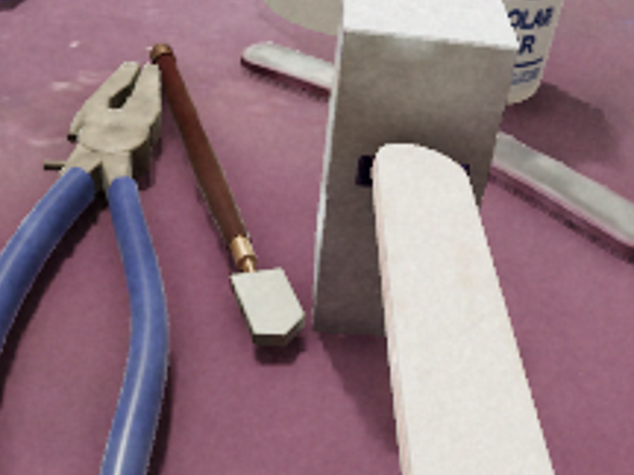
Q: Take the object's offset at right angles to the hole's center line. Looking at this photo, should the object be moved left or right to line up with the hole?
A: It should be moved left.

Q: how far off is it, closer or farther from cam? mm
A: closer, 12.1 mm

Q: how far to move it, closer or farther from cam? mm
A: farther, 12.1 mm

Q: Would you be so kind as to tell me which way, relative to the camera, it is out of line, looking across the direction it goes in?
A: Toward the camera

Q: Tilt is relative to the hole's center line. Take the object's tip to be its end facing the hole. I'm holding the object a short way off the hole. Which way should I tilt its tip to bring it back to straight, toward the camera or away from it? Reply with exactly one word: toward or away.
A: toward

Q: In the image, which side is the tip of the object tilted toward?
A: Left

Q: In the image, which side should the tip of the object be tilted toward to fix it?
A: Right

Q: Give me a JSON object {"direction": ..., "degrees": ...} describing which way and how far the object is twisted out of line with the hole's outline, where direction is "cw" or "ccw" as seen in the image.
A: {"direction": "cw", "degrees": 10}
